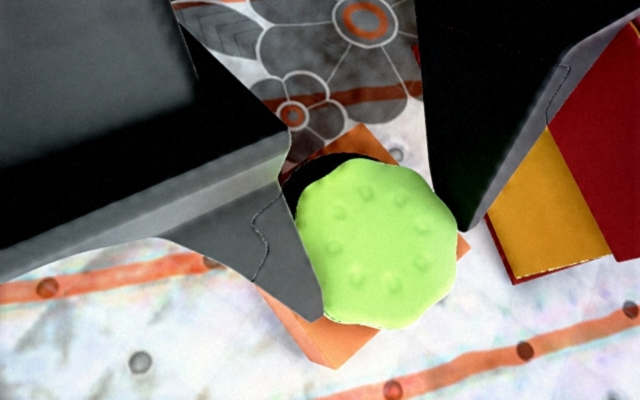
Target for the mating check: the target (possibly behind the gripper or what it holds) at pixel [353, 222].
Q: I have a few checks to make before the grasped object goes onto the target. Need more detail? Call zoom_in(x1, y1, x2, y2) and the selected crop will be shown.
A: zoom_in(180, 50, 510, 380)
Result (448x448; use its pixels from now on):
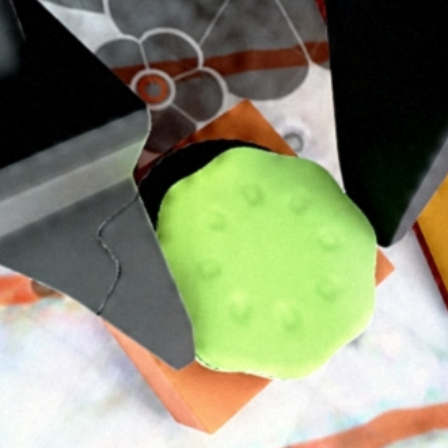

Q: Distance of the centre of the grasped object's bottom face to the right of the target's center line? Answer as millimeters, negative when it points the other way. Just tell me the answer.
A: +4.0

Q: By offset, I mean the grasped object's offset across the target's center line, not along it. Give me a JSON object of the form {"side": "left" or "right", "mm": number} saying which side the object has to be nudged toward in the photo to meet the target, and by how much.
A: {"side": "left", "mm": 4.0}

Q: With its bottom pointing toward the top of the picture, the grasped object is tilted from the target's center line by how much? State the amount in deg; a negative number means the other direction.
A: +1

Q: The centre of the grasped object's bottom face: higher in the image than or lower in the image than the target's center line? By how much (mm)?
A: 7.0 mm lower

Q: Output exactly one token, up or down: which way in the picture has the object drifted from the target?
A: down
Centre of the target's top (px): (234, 234)
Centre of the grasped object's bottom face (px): (257, 264)
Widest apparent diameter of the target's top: 218 px
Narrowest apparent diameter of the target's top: 202 px
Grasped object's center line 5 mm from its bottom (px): (264, 259)
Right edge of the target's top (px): (338, 238)
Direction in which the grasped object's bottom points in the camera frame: [-0.16, 0.32, 0.94]
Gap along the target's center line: 2.3 mm
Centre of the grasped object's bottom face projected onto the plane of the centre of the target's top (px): (254, 266)
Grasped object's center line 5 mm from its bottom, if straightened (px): (263, 258)
